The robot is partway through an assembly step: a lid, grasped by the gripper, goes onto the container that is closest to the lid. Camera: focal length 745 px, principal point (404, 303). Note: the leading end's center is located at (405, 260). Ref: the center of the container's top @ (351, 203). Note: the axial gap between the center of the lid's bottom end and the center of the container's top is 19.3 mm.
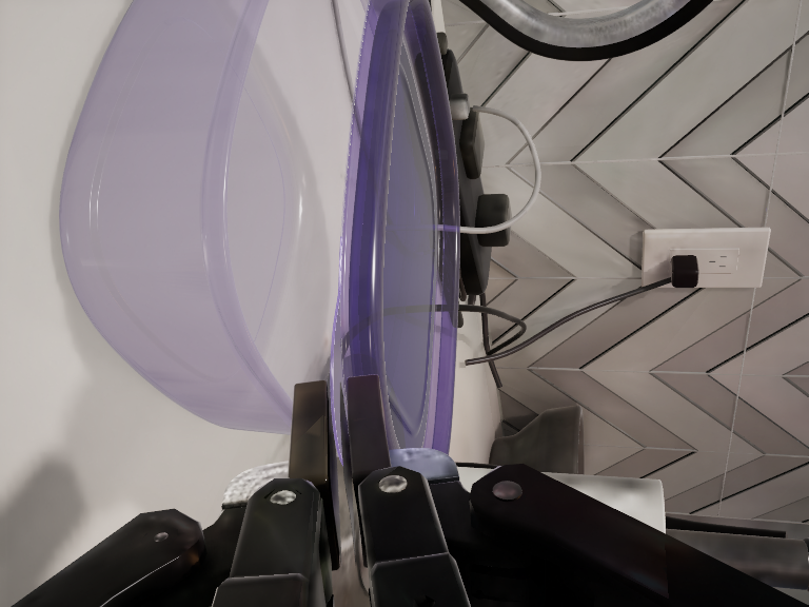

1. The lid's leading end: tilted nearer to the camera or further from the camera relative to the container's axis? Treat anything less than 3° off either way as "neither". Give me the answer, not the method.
Nearer
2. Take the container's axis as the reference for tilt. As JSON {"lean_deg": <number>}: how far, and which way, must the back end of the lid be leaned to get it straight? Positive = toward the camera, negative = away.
{"lean_deg": 5}
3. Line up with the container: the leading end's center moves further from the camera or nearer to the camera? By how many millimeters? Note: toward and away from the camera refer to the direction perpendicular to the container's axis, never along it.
2 mm nearer
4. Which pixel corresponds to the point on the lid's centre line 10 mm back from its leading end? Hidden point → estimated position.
(433, 259)
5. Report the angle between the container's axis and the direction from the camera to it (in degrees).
70
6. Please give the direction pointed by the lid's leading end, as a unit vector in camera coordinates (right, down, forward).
[-0.98, 0.00, 0.18]
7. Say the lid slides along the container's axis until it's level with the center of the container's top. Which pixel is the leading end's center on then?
(354, 260)
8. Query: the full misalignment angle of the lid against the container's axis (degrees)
5
